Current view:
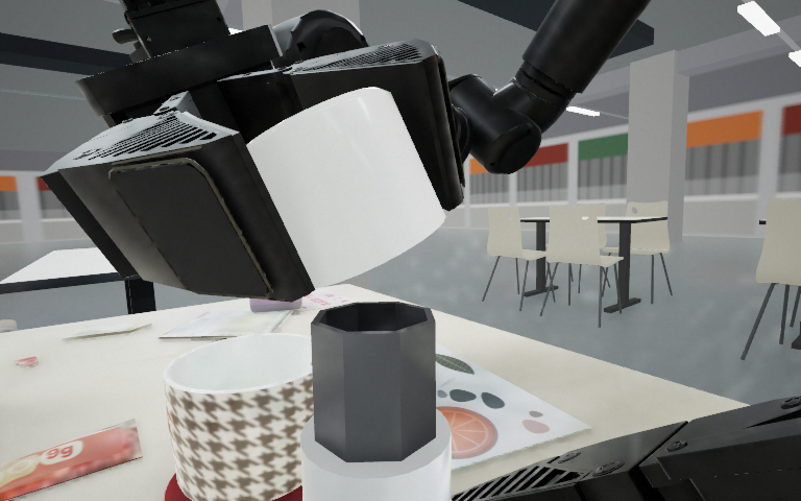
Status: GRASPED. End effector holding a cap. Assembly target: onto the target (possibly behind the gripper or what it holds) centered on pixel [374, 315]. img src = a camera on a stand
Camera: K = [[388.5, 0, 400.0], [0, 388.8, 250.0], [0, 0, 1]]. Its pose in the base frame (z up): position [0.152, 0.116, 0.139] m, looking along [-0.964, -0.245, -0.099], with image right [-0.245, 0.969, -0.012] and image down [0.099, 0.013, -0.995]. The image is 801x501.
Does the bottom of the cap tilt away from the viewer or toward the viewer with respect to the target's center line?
away

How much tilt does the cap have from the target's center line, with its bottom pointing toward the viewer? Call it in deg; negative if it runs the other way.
-6

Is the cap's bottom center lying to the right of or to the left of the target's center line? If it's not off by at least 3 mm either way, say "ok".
ok

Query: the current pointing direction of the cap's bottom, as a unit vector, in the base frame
[-0.23, 0.37, -0.90]

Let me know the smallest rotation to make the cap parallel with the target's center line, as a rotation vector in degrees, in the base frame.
[-22, -14, 0]
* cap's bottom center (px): [374, 248]
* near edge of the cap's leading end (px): [378, 265]
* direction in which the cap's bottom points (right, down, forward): [0.43, 0.88, 0.22]

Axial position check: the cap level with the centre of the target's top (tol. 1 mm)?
no
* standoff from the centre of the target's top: 13 mm
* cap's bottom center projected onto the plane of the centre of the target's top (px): [375, 315]
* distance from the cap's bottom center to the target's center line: 0 mm
